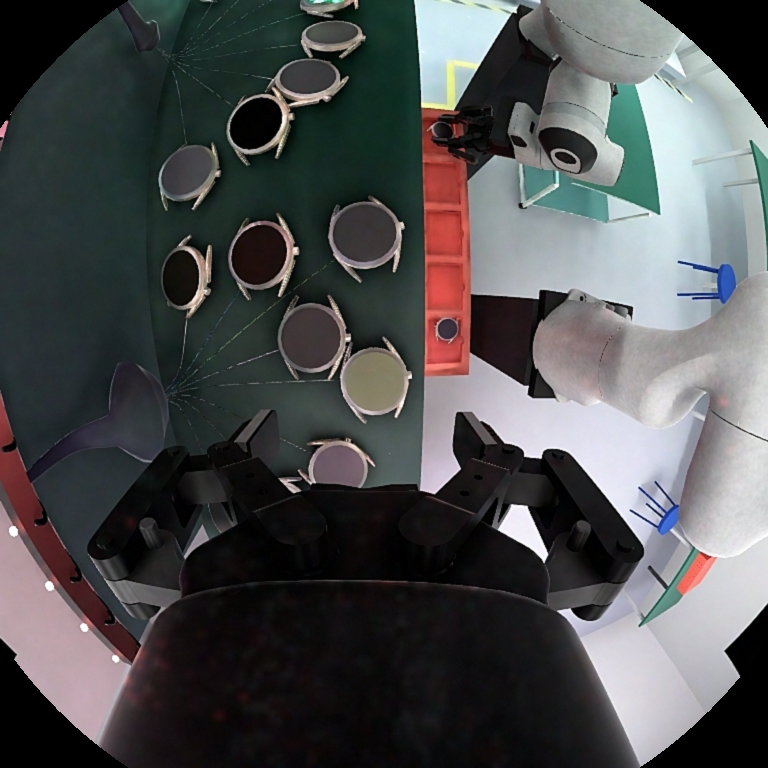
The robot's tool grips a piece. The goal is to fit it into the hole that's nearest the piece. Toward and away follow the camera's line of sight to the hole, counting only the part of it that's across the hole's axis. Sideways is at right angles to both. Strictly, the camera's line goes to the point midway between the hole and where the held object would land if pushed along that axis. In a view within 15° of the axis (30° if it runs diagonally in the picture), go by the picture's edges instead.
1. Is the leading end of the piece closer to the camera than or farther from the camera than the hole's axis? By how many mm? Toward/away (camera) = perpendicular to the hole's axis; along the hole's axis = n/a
Unclear from this view: somewhere between 1 mm closer and 10 mm farther. I'd look again from closer, or from another side.
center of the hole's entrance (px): (438, 135)
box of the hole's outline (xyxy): [417, 116, 459, 156]
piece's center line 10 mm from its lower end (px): (443, 131)

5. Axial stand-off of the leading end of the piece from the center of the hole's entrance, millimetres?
Can't tell exactly at this size: about 0 to 17 mm. A closer look would help.
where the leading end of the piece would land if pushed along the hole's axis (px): (440, 134)
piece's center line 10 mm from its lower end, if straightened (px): (442, 130)
